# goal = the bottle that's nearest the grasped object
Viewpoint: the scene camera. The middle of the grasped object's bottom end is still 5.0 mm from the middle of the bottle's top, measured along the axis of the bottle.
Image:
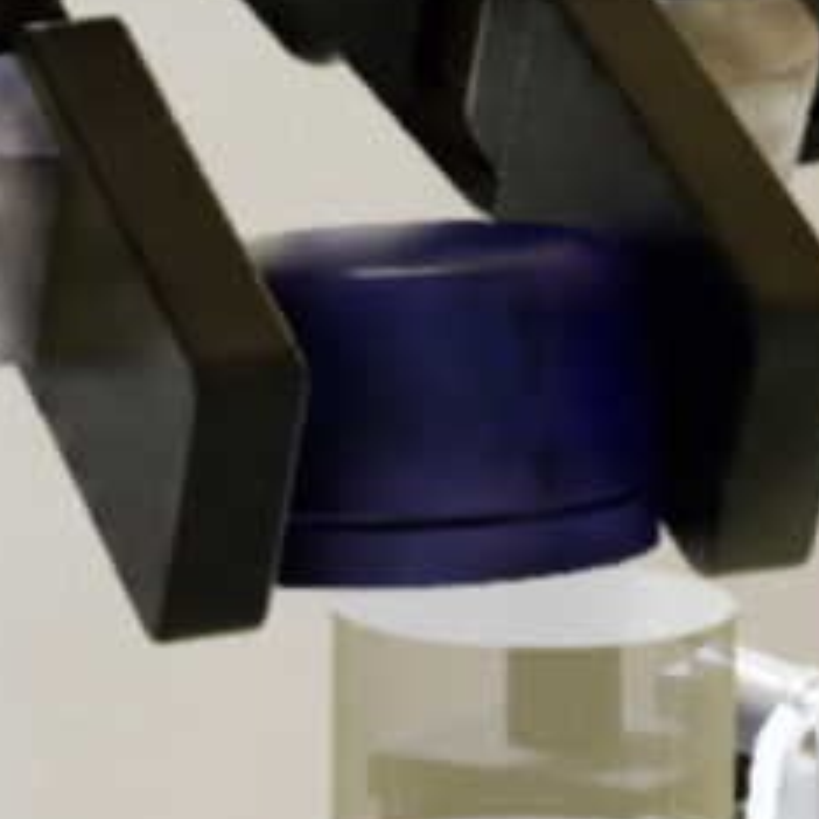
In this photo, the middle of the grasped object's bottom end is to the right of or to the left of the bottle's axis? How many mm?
7.4 mm left

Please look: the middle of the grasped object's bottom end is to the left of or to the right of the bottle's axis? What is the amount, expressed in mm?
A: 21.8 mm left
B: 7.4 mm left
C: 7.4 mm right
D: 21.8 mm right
B

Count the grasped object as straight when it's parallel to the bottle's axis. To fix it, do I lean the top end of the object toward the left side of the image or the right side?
Right side

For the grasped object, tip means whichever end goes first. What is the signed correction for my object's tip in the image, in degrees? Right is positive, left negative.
-2.6°

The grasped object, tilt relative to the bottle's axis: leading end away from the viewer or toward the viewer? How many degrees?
2.8 degrees toward

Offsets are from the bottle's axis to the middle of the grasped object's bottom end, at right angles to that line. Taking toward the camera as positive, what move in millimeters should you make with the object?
-8.2 mm

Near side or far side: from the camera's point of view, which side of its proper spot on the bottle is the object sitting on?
Near side
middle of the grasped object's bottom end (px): (418, 551)
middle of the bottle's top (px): (534, 601)
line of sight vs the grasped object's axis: 81.2 degrees
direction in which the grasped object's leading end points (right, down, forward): [0.05, 0.99, 0.16]
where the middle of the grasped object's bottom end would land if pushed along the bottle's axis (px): (418, 629)
